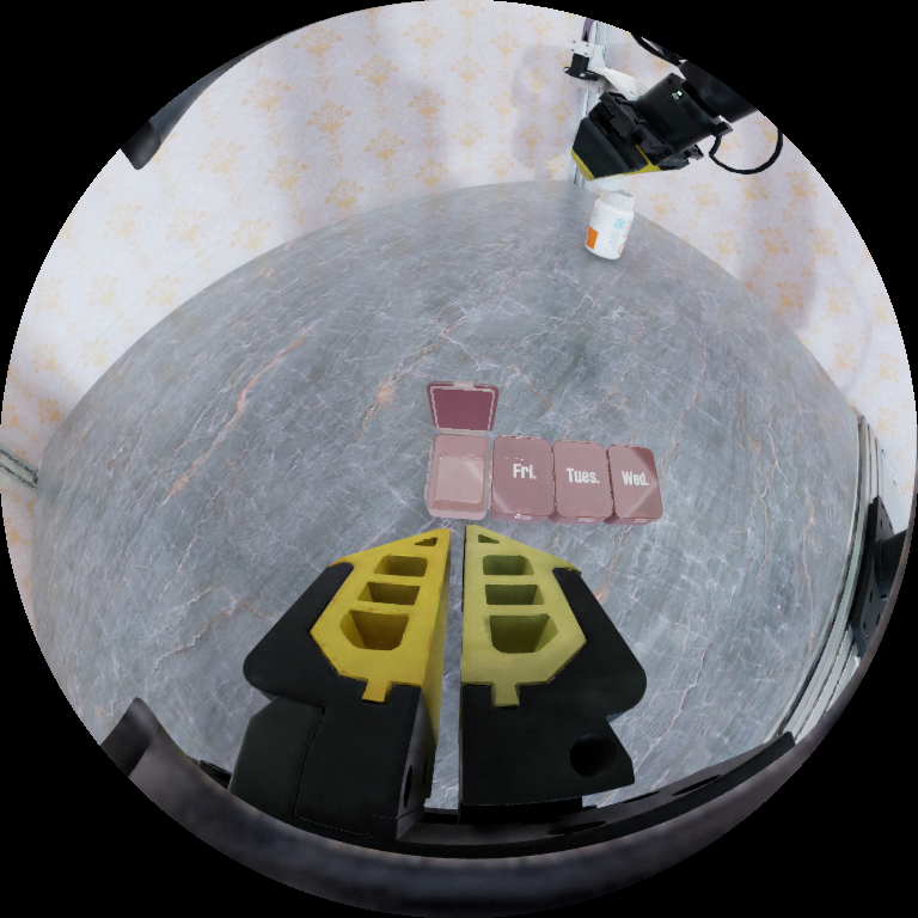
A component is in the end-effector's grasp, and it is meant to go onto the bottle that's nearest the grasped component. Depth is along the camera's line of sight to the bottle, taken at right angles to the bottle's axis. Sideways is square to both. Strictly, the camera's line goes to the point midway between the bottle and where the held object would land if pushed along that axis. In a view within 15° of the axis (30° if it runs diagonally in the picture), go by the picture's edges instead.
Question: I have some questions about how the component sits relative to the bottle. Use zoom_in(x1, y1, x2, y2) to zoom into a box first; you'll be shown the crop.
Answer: zoom_in(560, 130, 680, 250)
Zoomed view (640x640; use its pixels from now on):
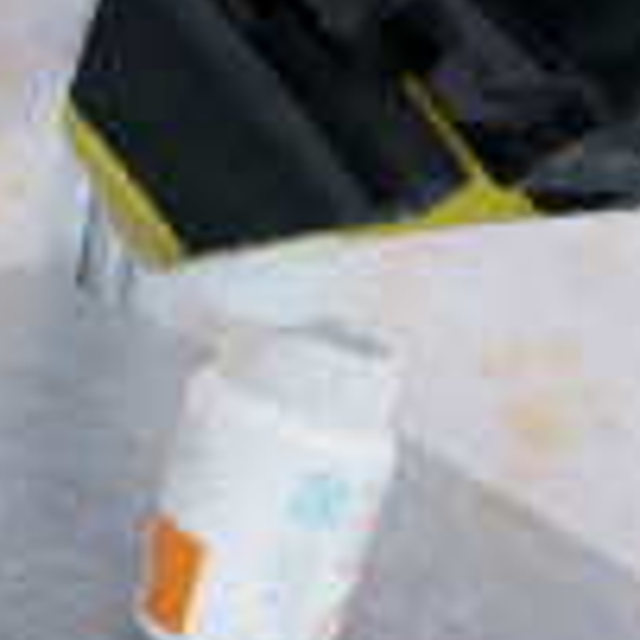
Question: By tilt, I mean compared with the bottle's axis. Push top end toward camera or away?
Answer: away
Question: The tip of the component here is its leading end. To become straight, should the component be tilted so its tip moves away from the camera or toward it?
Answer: It should be tilted so its tip moves toward the camera.
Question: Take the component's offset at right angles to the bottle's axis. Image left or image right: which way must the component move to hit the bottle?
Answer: Image right
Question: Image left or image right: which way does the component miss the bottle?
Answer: Image left
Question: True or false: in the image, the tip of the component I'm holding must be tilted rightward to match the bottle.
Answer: True
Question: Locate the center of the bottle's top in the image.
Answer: [319, 326]
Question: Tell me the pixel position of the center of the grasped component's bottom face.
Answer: [218, 260]
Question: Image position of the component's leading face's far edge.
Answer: [236, 226]
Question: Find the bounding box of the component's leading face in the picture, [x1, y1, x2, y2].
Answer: [117, 199, 315, 326]
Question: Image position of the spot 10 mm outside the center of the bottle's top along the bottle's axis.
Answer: [330, 283]
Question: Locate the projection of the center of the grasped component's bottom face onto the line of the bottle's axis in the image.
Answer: [328, 289]
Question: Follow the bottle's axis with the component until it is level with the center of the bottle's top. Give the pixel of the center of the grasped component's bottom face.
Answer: [210, 298]
